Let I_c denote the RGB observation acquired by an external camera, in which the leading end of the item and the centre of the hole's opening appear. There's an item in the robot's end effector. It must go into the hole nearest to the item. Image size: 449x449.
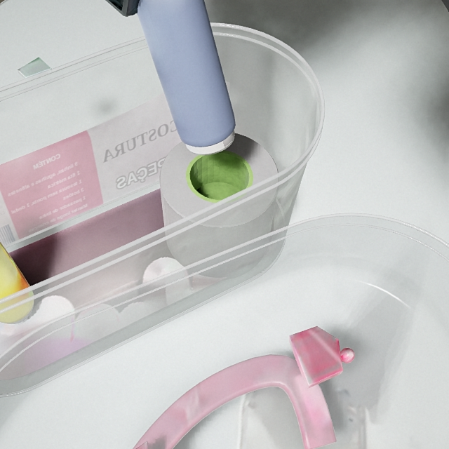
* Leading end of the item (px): (211, 141)
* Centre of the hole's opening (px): (219, 175)
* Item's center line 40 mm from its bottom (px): (171, 12)
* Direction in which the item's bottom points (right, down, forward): [0.23, 0.71, 0.66]
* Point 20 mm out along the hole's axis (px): (221, 136)
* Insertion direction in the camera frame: [-0.03, 0.53, 0.85]
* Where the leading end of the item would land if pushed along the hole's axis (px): (210, 190)
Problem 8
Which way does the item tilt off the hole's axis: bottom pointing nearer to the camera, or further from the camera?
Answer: Nearer
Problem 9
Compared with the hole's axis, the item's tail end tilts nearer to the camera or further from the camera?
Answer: Further
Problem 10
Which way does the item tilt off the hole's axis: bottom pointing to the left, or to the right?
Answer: Right
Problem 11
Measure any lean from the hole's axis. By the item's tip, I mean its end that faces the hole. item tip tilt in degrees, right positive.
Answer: 15
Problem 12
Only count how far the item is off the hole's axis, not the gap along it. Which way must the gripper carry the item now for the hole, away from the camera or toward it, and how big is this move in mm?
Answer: Away from the camera, 6.3 mm.
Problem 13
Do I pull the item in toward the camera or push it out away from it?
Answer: Push it out away from the camera, 6.3 mm.
